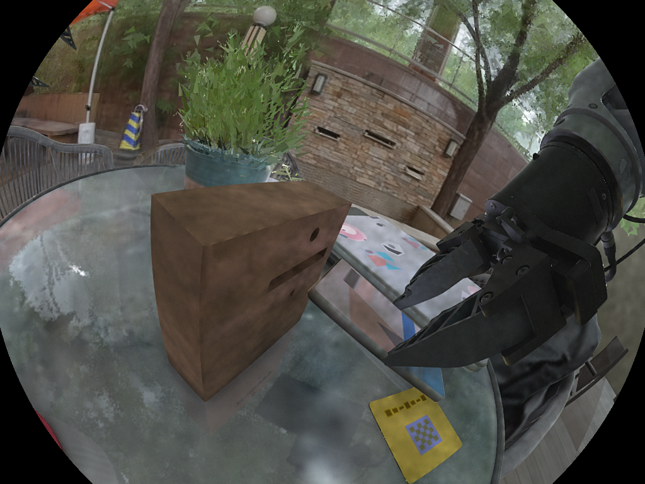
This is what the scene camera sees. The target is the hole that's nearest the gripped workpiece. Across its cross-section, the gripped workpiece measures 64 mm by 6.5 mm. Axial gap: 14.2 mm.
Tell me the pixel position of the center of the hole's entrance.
(302, 266)

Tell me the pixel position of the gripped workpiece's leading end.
(326, 272)

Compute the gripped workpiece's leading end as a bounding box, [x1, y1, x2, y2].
[304, 256, 341, 294]

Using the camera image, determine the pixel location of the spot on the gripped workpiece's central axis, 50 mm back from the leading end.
(383, 323)

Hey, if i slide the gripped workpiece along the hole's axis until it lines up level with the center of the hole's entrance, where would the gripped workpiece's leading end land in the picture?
(308, 260)

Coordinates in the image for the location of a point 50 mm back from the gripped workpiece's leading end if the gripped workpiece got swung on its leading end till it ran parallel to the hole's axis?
(394, 314)

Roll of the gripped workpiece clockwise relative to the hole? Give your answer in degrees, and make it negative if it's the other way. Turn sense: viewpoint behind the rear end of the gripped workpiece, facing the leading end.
+8.3

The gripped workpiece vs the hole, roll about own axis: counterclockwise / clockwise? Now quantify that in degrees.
Clockwise, 8.3°

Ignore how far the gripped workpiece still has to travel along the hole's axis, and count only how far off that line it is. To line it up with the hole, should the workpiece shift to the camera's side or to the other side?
the camera's side

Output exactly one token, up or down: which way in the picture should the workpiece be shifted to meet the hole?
down

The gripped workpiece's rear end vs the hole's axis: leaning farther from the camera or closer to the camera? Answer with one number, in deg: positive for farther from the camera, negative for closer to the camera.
+11.6

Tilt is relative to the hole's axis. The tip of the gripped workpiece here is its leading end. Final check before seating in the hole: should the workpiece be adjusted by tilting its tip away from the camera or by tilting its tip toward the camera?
It should be adjusted by tilting its tip 11.6° away from the camera.
